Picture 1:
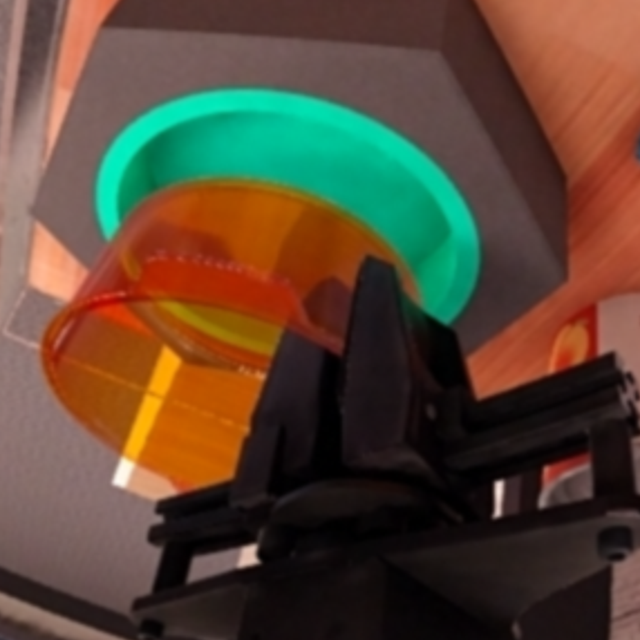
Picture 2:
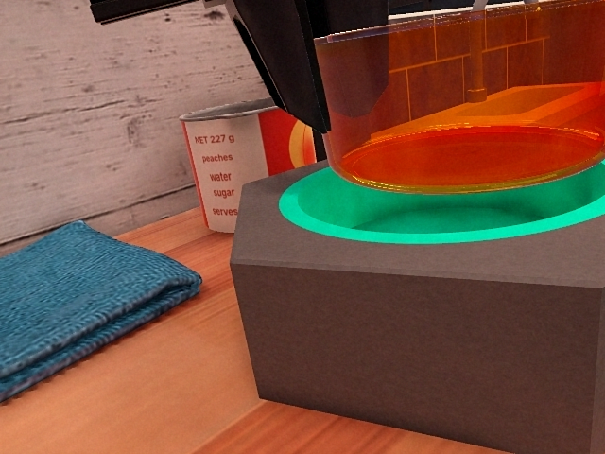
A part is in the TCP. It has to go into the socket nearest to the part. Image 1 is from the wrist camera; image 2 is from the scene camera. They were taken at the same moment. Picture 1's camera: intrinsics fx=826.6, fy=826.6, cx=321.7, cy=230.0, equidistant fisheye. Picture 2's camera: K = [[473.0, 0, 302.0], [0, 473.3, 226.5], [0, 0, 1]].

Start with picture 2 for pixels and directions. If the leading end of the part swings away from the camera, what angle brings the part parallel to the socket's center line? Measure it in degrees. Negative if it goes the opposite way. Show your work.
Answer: If it were straight, the part would be seen about 76° from end-on
It's seen about 76° from end-on
Its tail end leans 76 - 76 = 0°
So: 0
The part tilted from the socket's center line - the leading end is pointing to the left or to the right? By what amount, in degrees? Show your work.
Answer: Leading end at (459, 157)
30 mm back along its center line: (457, 52)
If it were straight, that would be at (456, 52)
The difference has a component of 1.1 px to the right
At about 3.8 px/mm, that's 1.1 / 3.8 = 0.3 mm
Its tail end leans asin(0.3 / 30) = 1° that way, so its leading end points to the left
So: Left, 1 degree
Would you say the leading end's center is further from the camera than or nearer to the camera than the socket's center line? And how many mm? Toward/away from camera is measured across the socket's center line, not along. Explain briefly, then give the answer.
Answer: Picture 2: leading end at (459, 157), socket at (441, 178)
Picture 1: leading end at (267, 287), socket at (280, 247)
Let g be the gap along the axis, d the offset away from picture 2's camera, and s the offset to the right in picture 2
s ≈ 5.4 mm
In picture 2 it looks 6.0 mm out along the axis: 0.96 g + 0.27 d - 0.01 s = 6.0
In picture 1 it looks -0.2 mm across the axis (right is positive): 0.43 d - 0.9 s = -0.2
Solving: g = 3.3 mm, d = 10.8 mm
So: Further, 10.8 mm
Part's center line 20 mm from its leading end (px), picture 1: (245, 352)
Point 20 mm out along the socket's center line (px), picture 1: (260, 313)
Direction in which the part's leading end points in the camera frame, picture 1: [0.21, -0.71, 0.68]
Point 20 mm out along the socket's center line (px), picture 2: (437, 108)
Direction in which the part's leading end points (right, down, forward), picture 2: [0.14, 0.93, 0.35]
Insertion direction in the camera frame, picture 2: [0.15, 0.93, 0.34]
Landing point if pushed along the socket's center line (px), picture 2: (460, 167)
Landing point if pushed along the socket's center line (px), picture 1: (270, 277)
